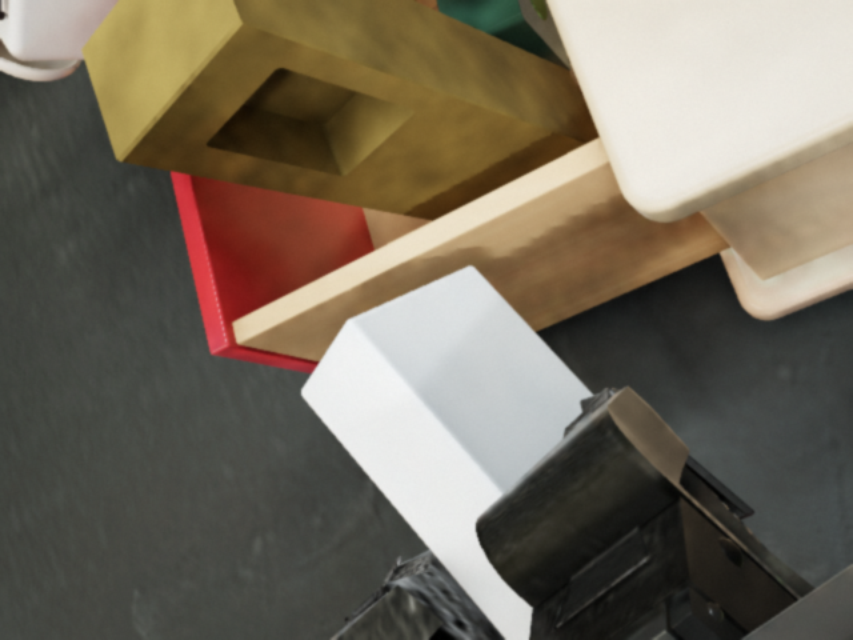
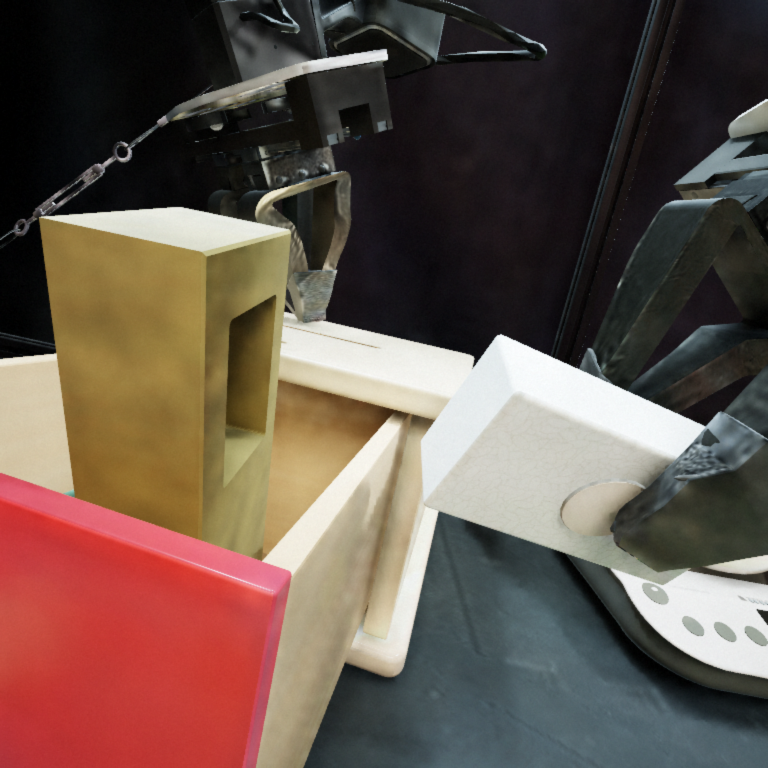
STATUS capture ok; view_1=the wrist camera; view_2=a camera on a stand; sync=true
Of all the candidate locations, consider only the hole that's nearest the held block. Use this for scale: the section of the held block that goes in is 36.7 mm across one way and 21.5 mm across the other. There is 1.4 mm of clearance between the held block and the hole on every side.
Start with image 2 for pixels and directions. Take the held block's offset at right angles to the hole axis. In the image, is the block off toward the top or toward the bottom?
Top
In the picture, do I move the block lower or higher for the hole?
Move it lower in the picture.
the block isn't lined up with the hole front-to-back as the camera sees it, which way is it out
forward, toward the camera
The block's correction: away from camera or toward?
Away from the camera.
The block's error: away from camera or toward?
Toward the camera.
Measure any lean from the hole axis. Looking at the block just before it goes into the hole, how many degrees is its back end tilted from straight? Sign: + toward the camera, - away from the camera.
-18°
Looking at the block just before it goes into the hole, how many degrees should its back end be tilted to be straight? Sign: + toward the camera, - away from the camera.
+18°
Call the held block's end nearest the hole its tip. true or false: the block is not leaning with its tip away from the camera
true
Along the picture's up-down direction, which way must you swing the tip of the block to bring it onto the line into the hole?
Downward
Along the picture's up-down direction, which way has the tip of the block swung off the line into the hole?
Upward
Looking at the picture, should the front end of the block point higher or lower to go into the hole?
lower
